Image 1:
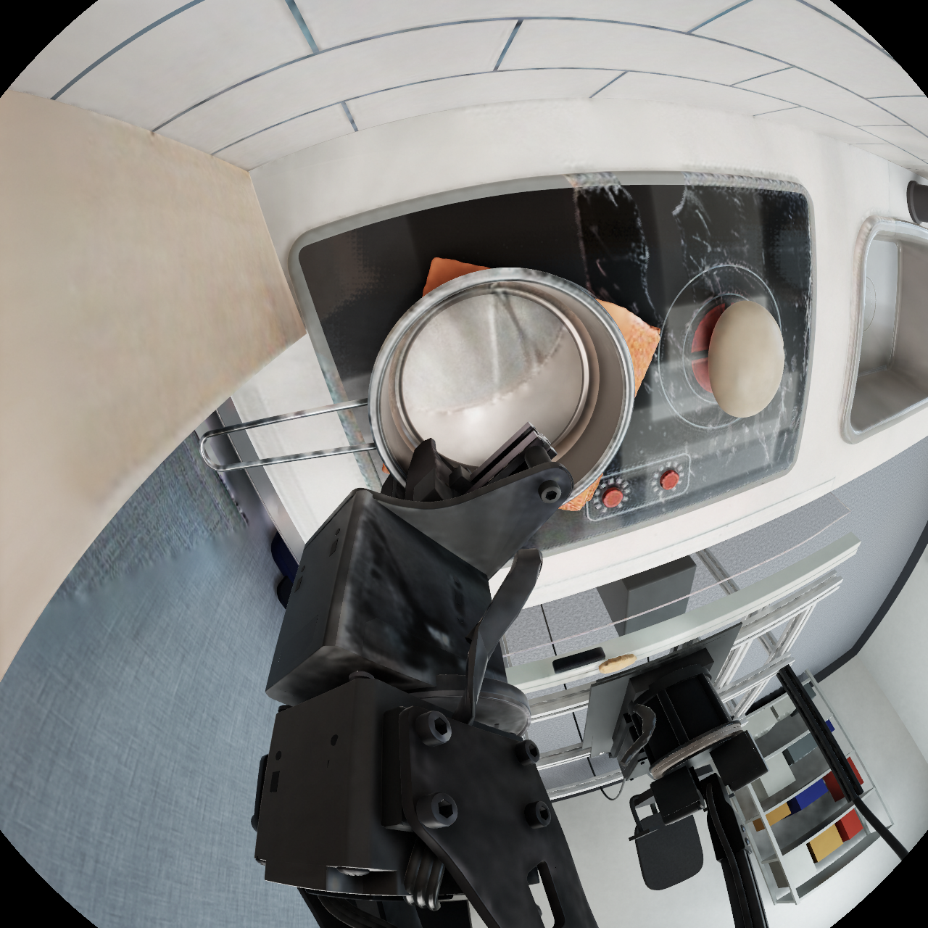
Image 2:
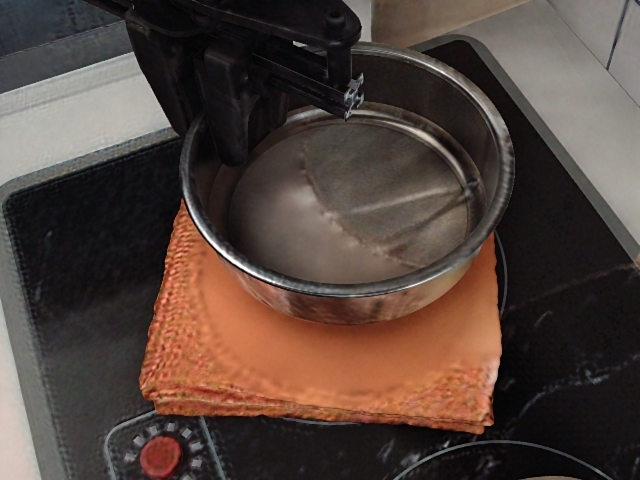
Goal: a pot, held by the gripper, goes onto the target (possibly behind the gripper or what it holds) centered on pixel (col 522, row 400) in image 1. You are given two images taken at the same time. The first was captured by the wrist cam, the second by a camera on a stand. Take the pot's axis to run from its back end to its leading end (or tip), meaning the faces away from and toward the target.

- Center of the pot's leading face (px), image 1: (495, 385)
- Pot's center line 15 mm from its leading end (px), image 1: (502, 397)
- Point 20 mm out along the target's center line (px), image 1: (534, 417)
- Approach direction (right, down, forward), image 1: [-0.11, -0.49, 0.86]
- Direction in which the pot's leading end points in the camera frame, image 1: [-0.11, -0.48, 0.87]
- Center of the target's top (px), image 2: (331, 252)
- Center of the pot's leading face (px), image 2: (347, 212)
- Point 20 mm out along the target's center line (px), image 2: (328, 215)
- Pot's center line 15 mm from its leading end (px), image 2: (346, 183)
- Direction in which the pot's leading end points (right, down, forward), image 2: [0.04, 0.58, 0.81]
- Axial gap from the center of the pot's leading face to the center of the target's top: 2.4 mm
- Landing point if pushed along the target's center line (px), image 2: (347, 217)
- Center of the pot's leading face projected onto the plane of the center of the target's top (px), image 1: (494, 384)
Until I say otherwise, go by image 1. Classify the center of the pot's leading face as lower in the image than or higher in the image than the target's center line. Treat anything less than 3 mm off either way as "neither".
Higher
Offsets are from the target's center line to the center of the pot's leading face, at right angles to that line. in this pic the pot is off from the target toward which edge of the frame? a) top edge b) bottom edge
a
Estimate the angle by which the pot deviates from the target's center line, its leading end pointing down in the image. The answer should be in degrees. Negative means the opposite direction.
1
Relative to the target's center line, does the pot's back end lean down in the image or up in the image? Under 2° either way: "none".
none
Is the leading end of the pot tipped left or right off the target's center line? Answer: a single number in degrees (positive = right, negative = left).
0
